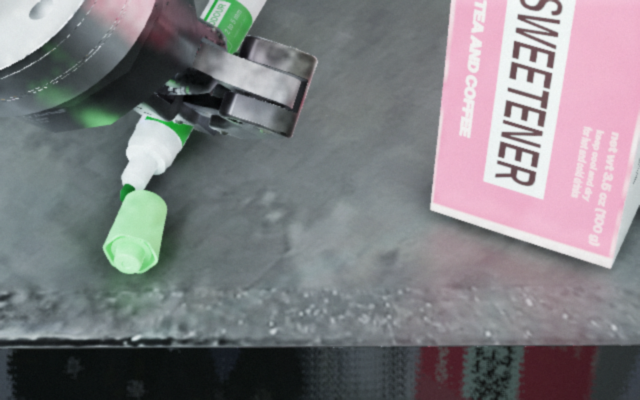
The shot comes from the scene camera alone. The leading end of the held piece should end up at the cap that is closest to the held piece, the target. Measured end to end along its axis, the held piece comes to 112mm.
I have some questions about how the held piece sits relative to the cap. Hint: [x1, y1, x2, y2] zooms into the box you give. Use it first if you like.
[50, 80, 220, 250]
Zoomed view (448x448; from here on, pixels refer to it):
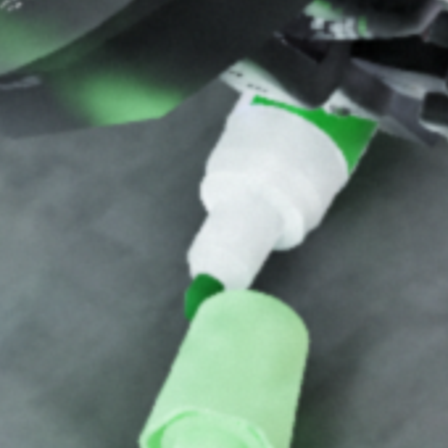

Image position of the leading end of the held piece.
[190, 317]

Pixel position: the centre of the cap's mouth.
[251, 331]

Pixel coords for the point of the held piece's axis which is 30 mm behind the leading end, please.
[286, 151]

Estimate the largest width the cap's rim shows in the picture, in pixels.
106 px

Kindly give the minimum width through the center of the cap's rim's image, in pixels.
72 px

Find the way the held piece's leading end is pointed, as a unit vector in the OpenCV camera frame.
[-0.38, 0.74, -0.56]

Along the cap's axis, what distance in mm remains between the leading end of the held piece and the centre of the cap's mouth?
4 mm

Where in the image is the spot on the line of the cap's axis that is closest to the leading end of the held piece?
[258, 308]

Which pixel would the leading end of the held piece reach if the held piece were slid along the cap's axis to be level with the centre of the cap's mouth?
[183, 340]

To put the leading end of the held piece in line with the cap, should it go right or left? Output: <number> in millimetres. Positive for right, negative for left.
8

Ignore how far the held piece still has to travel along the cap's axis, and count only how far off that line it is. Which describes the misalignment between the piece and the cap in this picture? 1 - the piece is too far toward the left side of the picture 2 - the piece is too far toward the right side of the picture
1

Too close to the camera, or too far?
Too far.

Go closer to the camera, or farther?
Closer.

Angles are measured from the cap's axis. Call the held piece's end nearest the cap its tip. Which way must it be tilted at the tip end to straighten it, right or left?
right

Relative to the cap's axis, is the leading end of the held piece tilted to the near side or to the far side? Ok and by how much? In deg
far side, 11 degrees

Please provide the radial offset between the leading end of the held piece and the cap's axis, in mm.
10 mm
